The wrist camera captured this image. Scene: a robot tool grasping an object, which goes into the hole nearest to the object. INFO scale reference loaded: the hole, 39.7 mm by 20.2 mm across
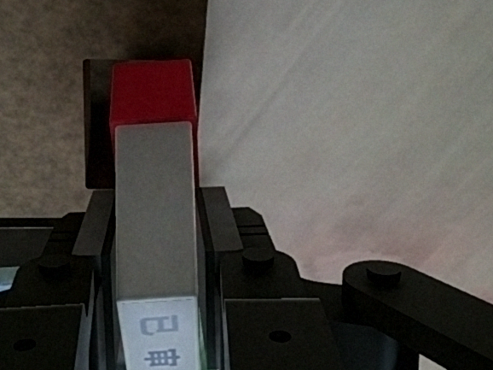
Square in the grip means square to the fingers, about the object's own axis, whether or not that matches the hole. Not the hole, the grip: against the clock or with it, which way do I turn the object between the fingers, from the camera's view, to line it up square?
with
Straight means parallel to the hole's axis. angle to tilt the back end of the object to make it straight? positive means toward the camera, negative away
+5°
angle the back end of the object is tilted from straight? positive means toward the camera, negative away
-5°
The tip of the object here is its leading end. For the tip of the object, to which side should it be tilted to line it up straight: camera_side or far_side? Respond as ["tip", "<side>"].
["tip", "far_side"]
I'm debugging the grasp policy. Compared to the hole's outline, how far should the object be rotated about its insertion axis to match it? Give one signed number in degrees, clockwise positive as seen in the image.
6°
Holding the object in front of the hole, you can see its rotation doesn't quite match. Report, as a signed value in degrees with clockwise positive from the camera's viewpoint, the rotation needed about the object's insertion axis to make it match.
+6 degrees
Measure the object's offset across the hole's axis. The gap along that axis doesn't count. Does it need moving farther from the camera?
Yes.
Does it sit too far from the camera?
No.
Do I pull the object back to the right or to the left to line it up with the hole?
left
